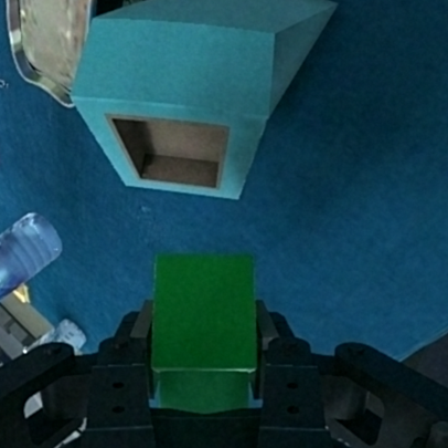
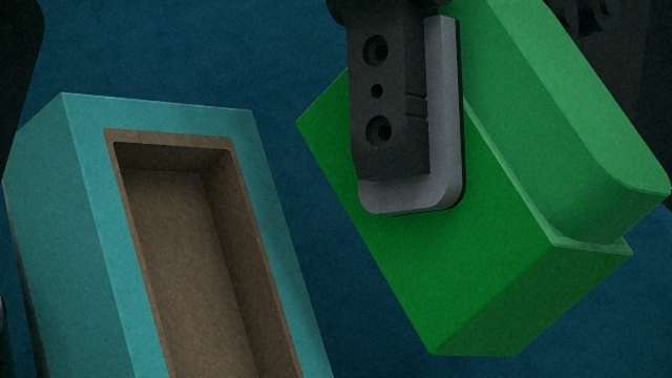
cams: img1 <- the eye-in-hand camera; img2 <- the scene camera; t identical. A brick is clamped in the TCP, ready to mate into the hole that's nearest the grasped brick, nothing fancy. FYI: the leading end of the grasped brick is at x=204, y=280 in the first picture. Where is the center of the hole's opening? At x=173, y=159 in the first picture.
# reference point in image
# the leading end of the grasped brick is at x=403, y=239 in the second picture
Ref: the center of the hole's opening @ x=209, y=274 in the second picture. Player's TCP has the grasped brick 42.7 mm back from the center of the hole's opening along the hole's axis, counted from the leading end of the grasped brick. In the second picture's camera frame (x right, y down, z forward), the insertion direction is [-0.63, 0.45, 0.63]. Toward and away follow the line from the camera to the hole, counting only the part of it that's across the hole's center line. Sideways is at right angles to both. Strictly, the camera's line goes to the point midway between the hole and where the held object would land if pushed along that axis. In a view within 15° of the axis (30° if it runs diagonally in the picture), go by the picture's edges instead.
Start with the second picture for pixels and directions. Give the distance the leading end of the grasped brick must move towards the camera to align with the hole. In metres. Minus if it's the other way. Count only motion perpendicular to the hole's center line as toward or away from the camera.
0.011
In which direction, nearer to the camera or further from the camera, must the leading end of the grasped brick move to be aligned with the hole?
nearer
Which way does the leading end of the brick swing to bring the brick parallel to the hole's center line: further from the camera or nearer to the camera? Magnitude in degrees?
further, 12°
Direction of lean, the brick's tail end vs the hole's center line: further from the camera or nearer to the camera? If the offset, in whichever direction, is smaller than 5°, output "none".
further
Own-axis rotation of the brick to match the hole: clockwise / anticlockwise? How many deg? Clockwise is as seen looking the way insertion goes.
clockwise, 1°
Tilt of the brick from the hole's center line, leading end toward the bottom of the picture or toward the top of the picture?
down
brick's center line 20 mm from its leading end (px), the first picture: x=203, y=332
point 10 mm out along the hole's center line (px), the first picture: x=169, y=184
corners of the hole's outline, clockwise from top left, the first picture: x=110, y=117, x=223, y=129, x=216, y=188, x=140, y=178
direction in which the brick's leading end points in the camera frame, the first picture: [0.01, -0.92, 0.38]
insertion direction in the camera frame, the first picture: [0.13, -0.98, 0.16]
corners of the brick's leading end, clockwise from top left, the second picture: x=293, y=121, x=380, y=138, x=515, y=358, x=430, y=356
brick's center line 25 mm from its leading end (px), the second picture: x=482, y=163
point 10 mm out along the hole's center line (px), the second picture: x=236, y=255
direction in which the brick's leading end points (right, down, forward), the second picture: [-0.63, 0.63, 0.44]
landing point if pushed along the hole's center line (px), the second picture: x=280, y=318
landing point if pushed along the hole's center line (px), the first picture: x=217, y=173
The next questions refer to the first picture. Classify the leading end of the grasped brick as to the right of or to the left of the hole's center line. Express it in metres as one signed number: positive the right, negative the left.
0.018
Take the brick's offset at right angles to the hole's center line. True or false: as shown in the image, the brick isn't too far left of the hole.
True
